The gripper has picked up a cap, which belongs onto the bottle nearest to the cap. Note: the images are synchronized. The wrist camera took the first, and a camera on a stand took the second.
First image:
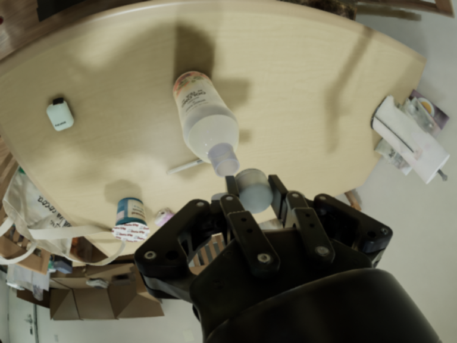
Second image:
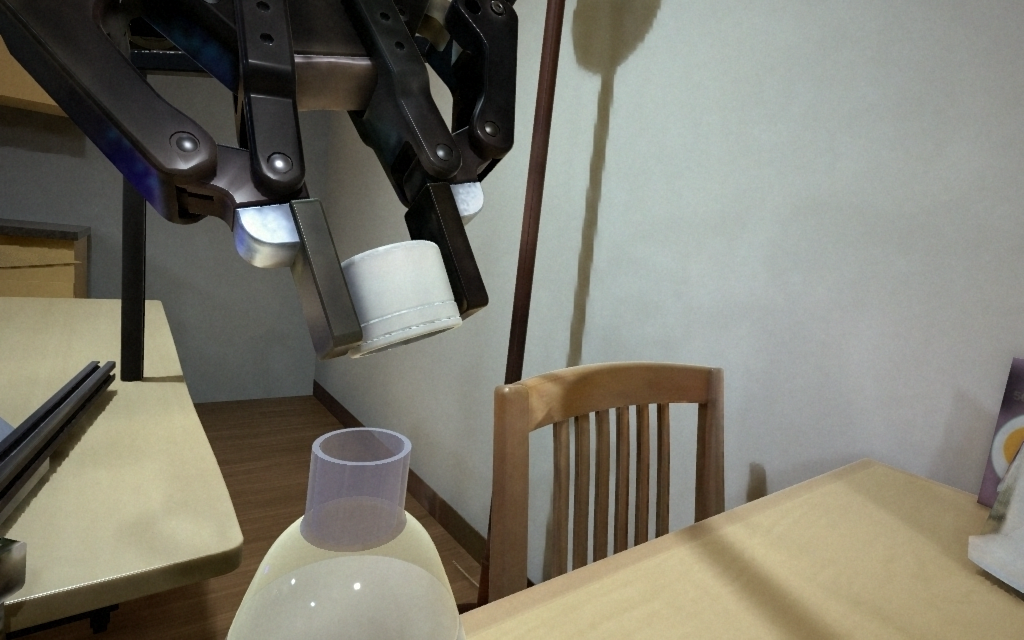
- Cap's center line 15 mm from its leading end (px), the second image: [392, 289]
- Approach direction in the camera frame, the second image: [-0.11, 0.98, 0.14]

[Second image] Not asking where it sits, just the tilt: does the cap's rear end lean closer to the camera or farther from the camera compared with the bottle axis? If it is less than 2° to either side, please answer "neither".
Farther
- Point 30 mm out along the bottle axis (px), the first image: [238, 192]

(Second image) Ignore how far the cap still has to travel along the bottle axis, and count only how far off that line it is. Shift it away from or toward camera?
Toward

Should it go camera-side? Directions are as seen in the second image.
Yes.
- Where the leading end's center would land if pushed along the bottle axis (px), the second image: [400, 434]
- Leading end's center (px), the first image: [249, 184]
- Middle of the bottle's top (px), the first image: [227, 168]
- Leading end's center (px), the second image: [408, 341]
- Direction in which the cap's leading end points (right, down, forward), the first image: [-0.07, -0.43, 0.90]
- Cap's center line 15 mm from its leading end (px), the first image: [252, 193]
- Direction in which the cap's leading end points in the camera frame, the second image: [0.30, 0.95, -0.03]
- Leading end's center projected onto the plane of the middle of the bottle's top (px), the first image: [239, 163]

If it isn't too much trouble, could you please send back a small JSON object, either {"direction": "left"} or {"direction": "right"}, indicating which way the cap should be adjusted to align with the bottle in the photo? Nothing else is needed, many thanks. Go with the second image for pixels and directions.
{"direction": "left"}

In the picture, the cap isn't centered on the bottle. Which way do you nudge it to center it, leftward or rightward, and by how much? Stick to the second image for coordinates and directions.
Leftward, 9.4 mm
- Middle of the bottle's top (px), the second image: [363, 444]

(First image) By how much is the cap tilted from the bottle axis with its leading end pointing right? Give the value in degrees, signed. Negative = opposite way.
+5

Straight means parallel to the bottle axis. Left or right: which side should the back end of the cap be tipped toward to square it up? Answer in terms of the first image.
Right

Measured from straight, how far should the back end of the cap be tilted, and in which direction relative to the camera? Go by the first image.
25°, away from the camera

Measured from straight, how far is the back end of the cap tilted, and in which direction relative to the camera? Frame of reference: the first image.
25°, toward the camera
